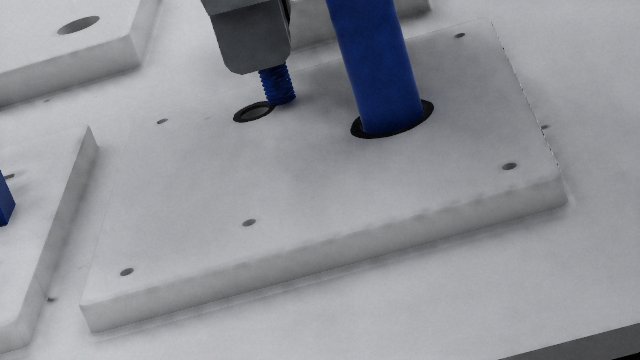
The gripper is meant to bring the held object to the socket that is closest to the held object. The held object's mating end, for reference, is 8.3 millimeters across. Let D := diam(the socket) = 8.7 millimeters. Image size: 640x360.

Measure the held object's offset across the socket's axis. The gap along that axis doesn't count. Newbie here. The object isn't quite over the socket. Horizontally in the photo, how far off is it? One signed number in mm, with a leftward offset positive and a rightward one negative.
-8.4 mm
